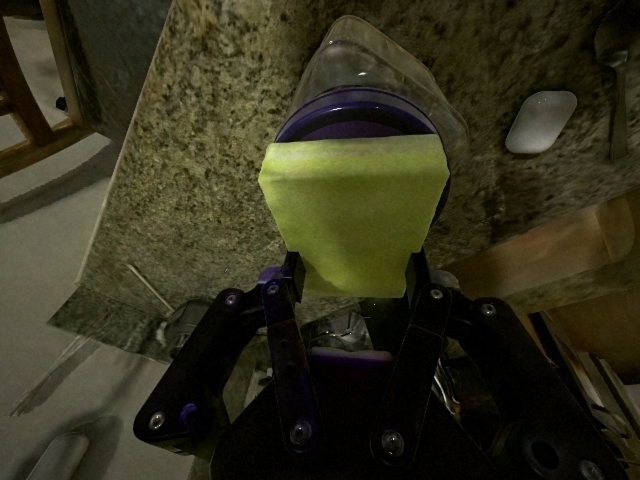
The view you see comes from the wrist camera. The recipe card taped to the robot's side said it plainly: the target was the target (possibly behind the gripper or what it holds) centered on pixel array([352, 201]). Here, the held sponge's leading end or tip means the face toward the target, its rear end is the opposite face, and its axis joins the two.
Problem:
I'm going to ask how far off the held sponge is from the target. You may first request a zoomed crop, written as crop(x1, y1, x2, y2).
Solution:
crop(130, 20, 490, 380)
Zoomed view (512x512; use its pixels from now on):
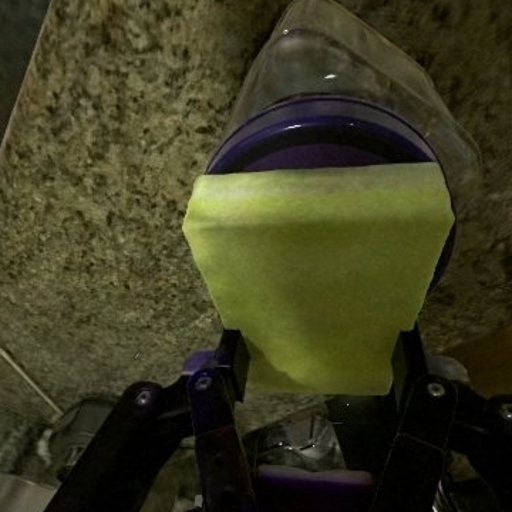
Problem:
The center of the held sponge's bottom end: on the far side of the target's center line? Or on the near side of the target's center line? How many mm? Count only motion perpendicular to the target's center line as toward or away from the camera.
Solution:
far side, 1 mm
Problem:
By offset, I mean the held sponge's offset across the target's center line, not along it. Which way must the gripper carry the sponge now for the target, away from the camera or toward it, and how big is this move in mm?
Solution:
Toward the camera, 1 mm.
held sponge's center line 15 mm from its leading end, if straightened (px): (315, 318)
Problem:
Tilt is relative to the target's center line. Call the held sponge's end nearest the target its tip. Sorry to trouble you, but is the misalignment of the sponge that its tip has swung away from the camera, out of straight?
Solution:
No
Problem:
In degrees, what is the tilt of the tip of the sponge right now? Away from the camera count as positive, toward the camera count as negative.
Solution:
-11°
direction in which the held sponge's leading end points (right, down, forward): [0.08, -0.83, 0.55]
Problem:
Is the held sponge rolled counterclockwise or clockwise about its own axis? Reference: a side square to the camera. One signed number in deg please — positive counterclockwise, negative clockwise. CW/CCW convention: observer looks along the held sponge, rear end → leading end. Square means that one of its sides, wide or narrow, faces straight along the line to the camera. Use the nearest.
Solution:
+2
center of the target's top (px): (316, 258)
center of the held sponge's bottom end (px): (316, 291)
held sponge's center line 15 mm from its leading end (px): (315, 323)
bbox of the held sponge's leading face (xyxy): [192, 157, 443, 357]
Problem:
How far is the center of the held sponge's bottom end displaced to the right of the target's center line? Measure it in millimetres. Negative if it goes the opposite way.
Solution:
+1
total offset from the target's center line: 2 mm
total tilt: 11 degrees
